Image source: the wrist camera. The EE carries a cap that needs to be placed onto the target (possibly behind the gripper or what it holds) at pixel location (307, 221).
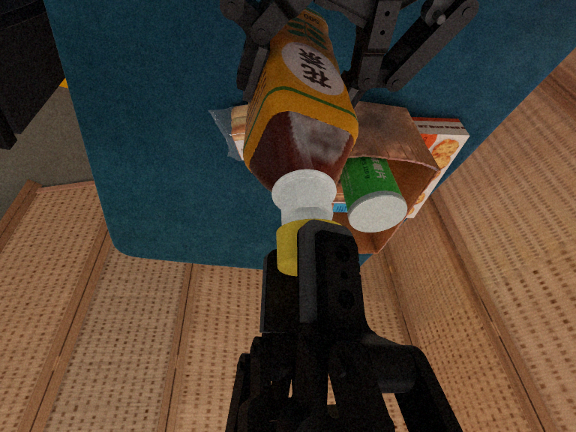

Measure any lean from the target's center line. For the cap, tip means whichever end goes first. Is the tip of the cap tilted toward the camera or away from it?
toward
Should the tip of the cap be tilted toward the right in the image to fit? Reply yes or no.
no
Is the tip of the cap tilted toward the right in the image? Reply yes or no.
yes
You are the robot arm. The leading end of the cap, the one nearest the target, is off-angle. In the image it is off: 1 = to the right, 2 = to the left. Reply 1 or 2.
1
